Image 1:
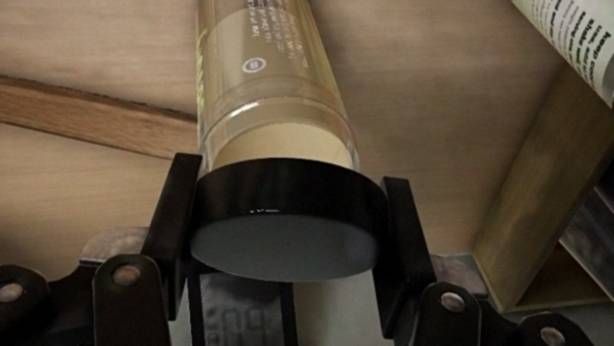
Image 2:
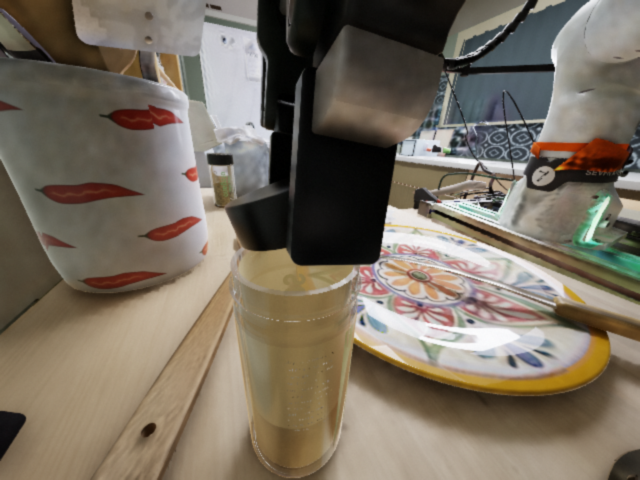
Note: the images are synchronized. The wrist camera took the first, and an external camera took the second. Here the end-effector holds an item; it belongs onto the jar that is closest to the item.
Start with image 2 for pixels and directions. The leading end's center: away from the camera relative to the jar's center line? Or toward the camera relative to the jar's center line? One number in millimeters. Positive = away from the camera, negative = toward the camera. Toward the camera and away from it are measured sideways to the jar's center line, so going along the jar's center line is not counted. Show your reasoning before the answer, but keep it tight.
Image 2: leading end at (312, 215), jar at (297, 256)
Image 1: leading end at (289, 205), jar at (282, 179)
Let g be the gap along the axis, d the offset away from image 2's camera, and s the offset to the right in image 2
s ≈ 5.1 mm
In image 2 it looks 14.1 mm out along the axis: 0.88 g + 0.47 d - 0.02 s = 14.1
In image 1 it looks 0.6 mm across the axis (right is positive): -0.88 d + 0.47 s = 0.6
Solving: g = 15.0 mm, d = 2.0 mm
Answer: +2.0
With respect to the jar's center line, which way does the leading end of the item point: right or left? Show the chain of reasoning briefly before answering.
Leading end at (312, 215)
10 mm back along its center line: (302, 187)
If it were straight, that would be at (312, 186)
The difference has a component of 10.5 px left
At about 3.05 px/mm, that's 10.5 / 3.05 = 3.4 mm
Its tail end leans asin(3.4 / 10) = 20° that way, so its leading end points right
Answer: Right
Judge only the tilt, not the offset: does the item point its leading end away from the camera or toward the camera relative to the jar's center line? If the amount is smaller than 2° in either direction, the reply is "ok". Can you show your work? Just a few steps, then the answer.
If it were straight, the item would be seen about 73° from end-on
It's seen about 76° from end-on
Its tail end leans 76 - 73 = 3° away from the camera, so its leading end points toward the camera
Answer: Toward
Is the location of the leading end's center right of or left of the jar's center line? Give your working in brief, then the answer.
Leading end at (312, 215), jar at (297, 256)
Gap along the axis ≈ 15.0 mm
Pushed straight on, it lands at (310, 254)
Its miss has a component of 13.8 px right
Scale that way ≈ 2.74 px/mm
Offset = 13.8 / 2.74 = 5.0 mm
Answer: Right
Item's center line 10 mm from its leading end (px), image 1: (287, 242)
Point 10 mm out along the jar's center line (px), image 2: (297, 230)
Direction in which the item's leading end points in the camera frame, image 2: [0.31, 0.89, 0.35]
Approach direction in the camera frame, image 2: [-0.04, 0.92, 0.40]
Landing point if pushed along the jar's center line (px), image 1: (282, 166)
